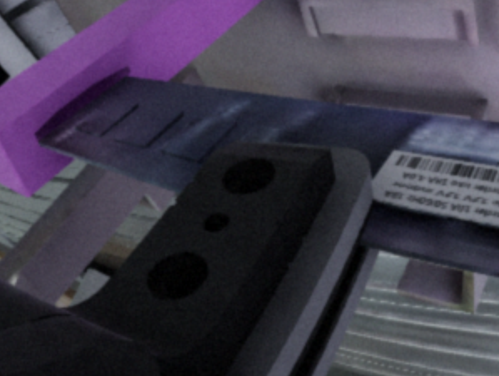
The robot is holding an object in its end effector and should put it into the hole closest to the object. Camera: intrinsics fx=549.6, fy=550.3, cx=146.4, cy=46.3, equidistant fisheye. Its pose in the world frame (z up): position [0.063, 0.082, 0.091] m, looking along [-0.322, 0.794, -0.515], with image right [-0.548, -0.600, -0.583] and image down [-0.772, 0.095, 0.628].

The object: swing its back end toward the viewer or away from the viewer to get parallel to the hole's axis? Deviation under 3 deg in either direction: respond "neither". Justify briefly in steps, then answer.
If it were straight, the object would be seen about 39° from end-on
It's seen about 38° from end-on
Its back end leans 39 - 38 = 1° toward the viewer, so its leading end points away from the viewer
Final answer: neither
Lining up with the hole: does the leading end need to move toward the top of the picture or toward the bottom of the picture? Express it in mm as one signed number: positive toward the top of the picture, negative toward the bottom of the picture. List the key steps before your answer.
Leading end at [84, 109], hole at [85, 102]
Gap along the axis ≈ 0.2 mm
Pushed straight in, it lands at [84, 109]
Its miss has a component of 7.2 px toward the bottom of the picture
Scale that way ≈ 4.2 px/mm
Offset = 7.2 / 4.2 = 1.7 mm
Final answer: 1.7
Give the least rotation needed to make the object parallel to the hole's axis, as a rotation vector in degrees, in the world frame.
[0, 0, 0]
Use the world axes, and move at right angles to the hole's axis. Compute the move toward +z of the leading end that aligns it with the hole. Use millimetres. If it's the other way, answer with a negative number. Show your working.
Move toward the bottom of the picture ≈ -1.7 mm, along [-0.59, 0.11, 0.80]
Move away from the viewer ≈ 0.0 mm, along [-0.78, 0.15, -0.61]
z: -1.7 × 0.8 + 0.0 × -0.61 = -1.4 mm
Final answer: -1.4
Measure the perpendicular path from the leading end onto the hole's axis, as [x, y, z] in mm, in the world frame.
[1.0, -0.2, -1.4]
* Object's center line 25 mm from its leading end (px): [158, 126]
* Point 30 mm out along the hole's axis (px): [178, 121]
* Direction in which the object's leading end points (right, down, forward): [-0.69, -0.06, 0.72]
